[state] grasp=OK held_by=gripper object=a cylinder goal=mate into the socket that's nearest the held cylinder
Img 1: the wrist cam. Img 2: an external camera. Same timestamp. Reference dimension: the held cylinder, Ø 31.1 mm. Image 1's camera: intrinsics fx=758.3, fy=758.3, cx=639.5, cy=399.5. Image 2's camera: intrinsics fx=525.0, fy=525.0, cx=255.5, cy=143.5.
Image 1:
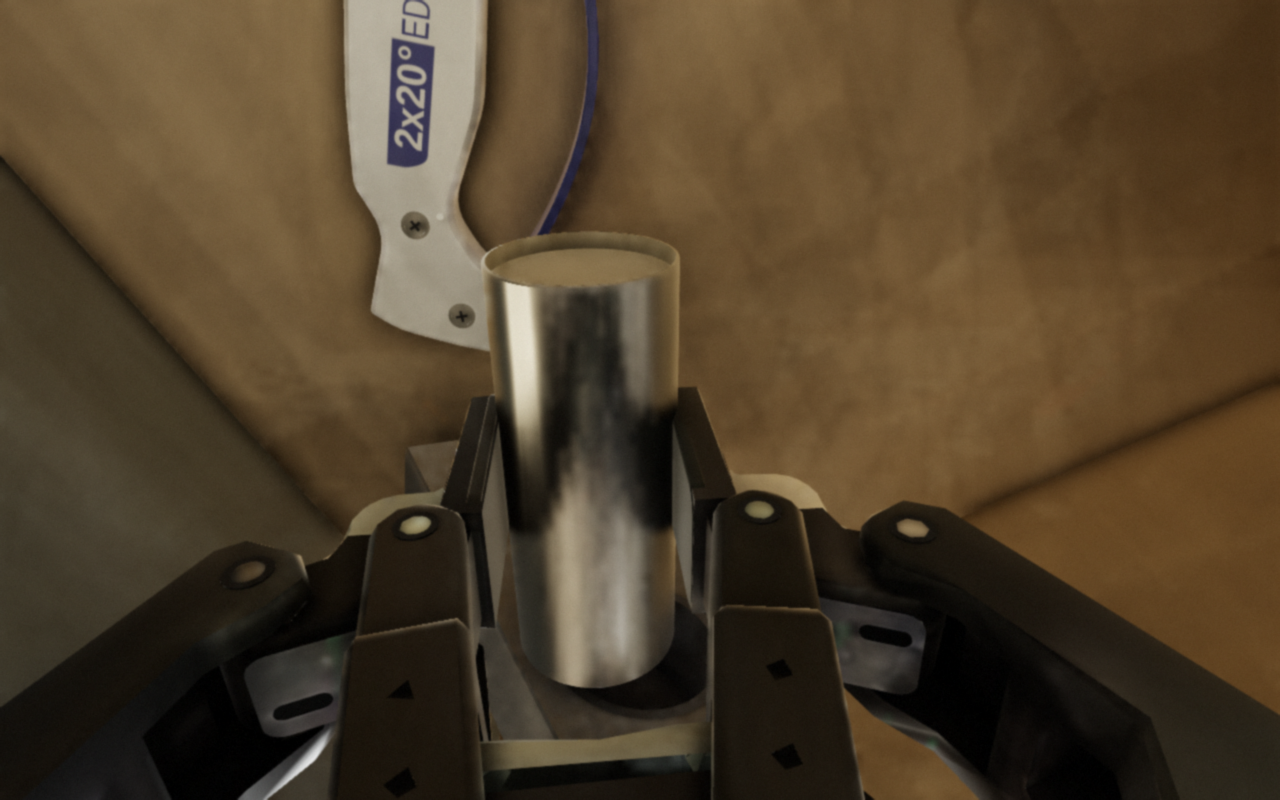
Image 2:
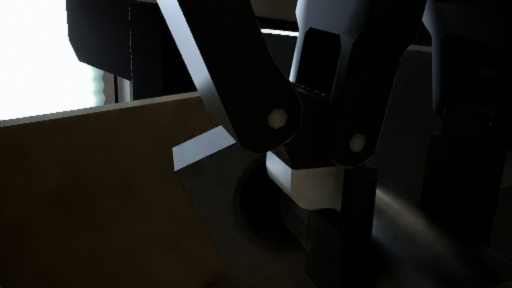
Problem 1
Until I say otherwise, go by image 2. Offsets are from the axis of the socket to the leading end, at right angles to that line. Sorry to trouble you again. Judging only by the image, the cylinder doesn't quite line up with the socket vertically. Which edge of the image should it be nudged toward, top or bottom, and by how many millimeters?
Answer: Bottom, 3.6 mm
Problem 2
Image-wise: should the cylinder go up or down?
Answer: Down
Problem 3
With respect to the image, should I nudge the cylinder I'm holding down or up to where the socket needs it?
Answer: down
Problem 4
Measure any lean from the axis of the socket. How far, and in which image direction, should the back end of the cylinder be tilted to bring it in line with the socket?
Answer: 9° to the left
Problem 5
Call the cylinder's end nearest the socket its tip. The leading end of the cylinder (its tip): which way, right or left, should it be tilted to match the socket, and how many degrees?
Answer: Right, 9°
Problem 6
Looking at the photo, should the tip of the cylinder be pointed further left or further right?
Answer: It should be pointed further right.
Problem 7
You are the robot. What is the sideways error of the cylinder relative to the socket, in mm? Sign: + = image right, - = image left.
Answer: +9.8 mm
